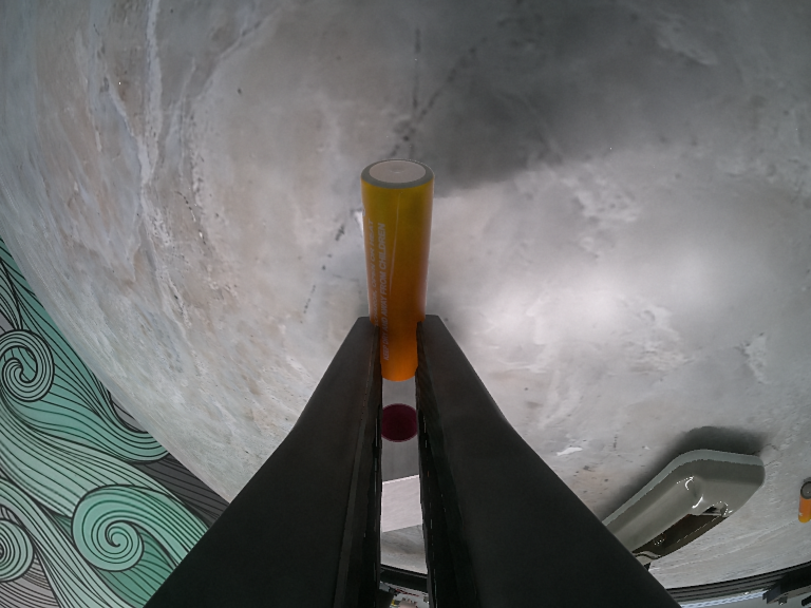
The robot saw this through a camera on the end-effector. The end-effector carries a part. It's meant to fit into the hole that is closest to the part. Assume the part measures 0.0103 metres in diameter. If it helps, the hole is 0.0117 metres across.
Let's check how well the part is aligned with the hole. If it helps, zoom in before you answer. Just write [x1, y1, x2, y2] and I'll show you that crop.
[230, 200, 580, 550]
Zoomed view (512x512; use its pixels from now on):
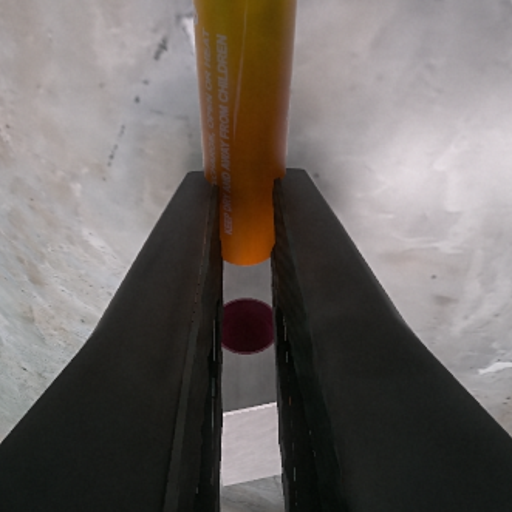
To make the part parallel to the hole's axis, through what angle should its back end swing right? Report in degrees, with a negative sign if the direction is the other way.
0
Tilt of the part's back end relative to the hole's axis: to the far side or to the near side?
Near side
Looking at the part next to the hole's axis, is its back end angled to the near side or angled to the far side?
Near side
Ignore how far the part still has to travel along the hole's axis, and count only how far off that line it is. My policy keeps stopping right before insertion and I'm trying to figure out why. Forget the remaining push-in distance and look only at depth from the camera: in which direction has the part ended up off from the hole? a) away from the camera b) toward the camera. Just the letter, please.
b
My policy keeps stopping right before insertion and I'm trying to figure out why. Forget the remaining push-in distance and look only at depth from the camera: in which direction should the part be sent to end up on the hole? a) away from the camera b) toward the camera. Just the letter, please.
a
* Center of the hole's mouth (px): [246, 325]
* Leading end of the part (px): [244, 243]
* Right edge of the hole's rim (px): [277, 324]
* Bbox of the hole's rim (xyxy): [214, 299, 277, 352]
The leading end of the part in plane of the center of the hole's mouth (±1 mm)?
No
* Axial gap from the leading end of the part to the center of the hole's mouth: 26.0 mm
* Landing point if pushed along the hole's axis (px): [246, 335]
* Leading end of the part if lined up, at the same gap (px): [244, 232]
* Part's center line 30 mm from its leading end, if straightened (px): [242, 65]
